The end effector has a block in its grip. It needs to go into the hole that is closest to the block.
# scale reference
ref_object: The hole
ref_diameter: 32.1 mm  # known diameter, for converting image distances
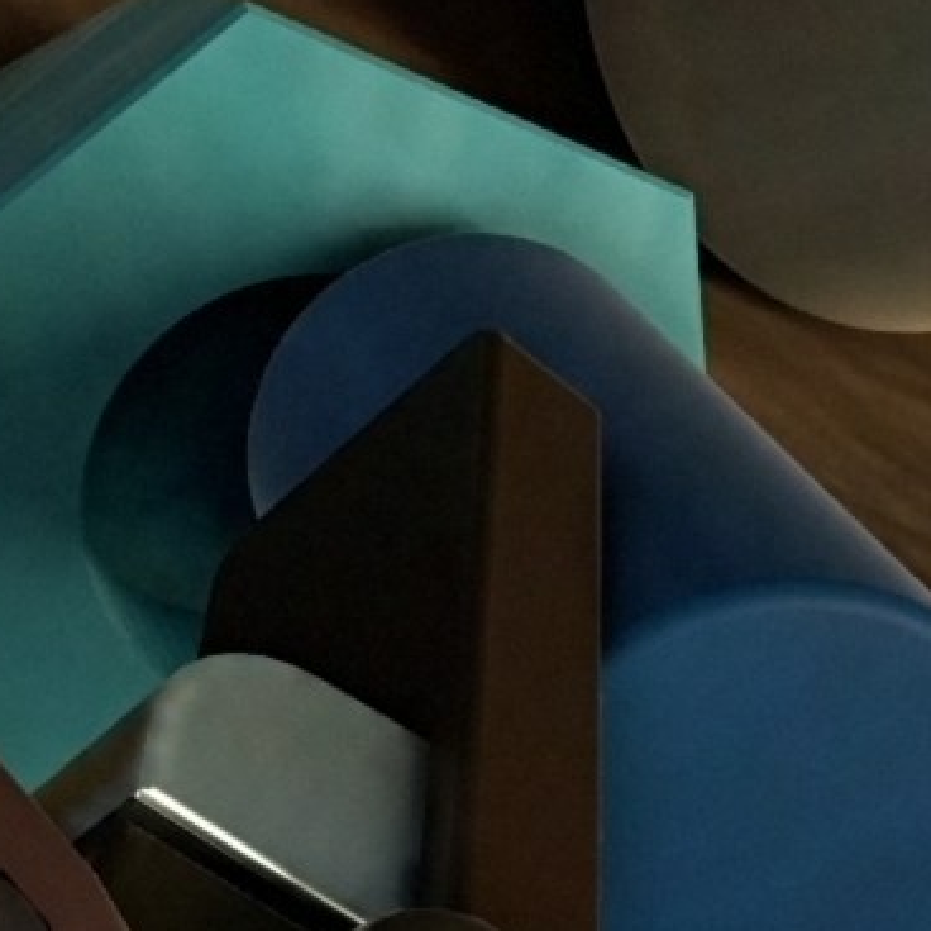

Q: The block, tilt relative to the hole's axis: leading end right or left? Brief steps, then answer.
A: Leading end at (460, 440)
50 mm back along its center line: (691, 789)
If it were straight, that would be at (747, 710)
The difference has a component of 51.4 px left
At about 19.54 px/mm, that's 51.4 / 19.54 = 2.6 mm
Its back end leans asin(2.6 / 50) = 3° that way, so its leading end points right
So: Right
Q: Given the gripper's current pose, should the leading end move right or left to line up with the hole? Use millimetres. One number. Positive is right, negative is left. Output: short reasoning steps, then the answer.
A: Leading end at (460, 440), hole at (313, 503)
Gap along the axis ≈ 3.5 mm
Pushed straight in, it lands at (446, 427)
Its miss has a component of 133.9 px right
Scale that way ≈ 14.07 px/mm
Offset = 133.9 / 14.07 = 9.5 mm
So: -9.5
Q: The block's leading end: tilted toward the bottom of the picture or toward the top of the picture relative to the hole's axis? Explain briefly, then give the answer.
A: Leading end at (460, 440)
50 mm back along its center line: (691, 789)
If it were straight, that would be at (747, 710)
The difference has a component of 75.2 px toward the bottom of the picture
At about 19.2 px/mm, that's 75.2 / 19.2 = 3.9 mm
Its back end leans asin(3.9 / 50) = 4° that way, so its leading end points toward the top of the picture
So: Up
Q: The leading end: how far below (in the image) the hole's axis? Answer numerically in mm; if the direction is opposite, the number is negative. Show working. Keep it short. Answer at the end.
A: Leading end at (460, 440), hole at (313, 503)
Gap along the axis ≈ 3.5 mm
Pushed straight in, it lands at (446, 427)
Its miss has a component of 65.8 px toward the top of the picture
Scale that way ≈ 13.89 px/mm
Offset = 65.8 / 13.89 = 4.7 mm
So: -4.7
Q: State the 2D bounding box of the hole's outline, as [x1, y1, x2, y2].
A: [81, 275, 534, 719]
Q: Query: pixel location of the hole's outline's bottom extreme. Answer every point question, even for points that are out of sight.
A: (317, 719)
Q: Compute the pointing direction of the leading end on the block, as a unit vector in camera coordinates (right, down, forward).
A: [-0.22, -0.38, 0.90]
